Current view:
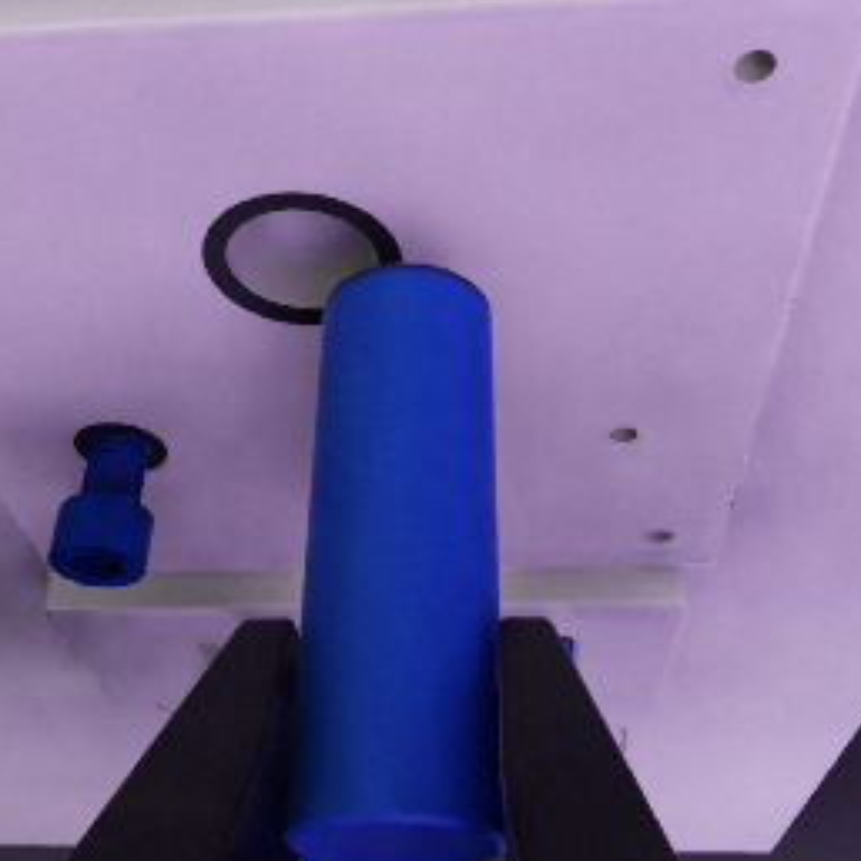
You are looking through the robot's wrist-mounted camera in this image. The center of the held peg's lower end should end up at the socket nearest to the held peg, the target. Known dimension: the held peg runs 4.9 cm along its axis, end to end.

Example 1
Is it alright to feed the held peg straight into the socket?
Not yet. Shift the held peg 11.1 mm left and 10.9 mm to the far side. Then guide it straight in.
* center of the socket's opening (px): (302, 263)
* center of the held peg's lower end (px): (407, 313)
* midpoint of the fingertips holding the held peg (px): (417, 636)
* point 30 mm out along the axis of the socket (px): (278, 500)
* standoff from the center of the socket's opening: 14.8 mm
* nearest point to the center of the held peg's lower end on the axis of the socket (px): (291, 371)
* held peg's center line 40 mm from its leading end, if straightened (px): (394, 722)
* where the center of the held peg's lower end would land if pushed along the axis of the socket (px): (410, 202)
